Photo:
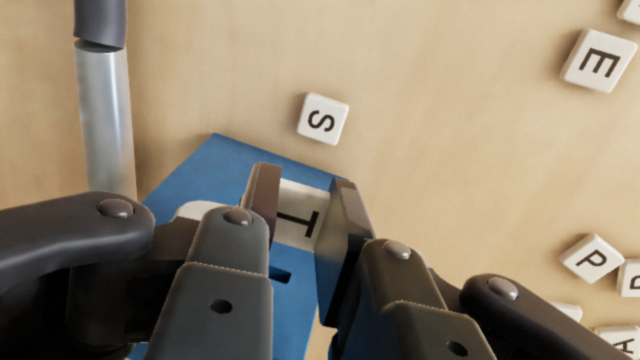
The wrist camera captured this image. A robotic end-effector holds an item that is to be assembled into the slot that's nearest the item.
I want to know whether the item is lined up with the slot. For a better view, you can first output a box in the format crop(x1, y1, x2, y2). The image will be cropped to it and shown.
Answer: crop(170, 140, 380, 350)
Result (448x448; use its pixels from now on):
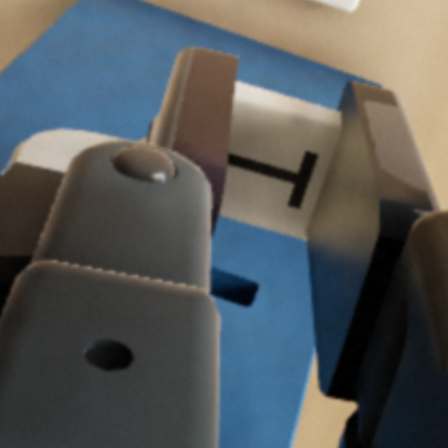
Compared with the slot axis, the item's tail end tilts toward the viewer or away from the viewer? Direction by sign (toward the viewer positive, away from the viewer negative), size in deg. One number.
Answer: -0.3
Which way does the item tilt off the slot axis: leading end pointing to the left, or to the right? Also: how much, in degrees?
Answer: right, 0.7°
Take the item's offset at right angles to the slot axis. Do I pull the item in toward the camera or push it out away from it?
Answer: Push it out away from the camera, 3.9 mm.
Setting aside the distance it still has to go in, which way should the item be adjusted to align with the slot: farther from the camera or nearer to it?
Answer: Farther
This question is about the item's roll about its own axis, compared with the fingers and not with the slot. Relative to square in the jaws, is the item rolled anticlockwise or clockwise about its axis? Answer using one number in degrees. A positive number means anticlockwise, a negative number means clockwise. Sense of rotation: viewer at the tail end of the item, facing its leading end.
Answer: -6.1
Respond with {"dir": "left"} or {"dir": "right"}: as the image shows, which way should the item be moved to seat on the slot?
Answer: {"dir": "left"}
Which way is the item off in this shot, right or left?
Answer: It's off to the right.
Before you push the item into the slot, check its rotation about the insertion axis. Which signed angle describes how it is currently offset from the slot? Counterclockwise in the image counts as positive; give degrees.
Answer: +4.5°
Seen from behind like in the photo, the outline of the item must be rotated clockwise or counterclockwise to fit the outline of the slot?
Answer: clockwise
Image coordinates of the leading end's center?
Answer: (251, 217)
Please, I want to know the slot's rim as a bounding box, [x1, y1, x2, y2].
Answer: [118, 238, 259, 309]
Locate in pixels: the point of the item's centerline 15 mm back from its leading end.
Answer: (279, 128)
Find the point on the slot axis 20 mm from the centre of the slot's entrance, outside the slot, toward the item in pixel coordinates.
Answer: (222, 166)
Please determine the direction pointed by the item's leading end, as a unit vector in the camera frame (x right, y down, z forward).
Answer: [-0.27, 0.83, 0.49]
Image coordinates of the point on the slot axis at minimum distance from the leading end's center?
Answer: (215, 188)
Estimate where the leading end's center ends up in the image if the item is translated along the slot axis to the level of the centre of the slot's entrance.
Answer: (223, 302)
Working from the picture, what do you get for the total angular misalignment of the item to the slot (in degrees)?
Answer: 0.8°
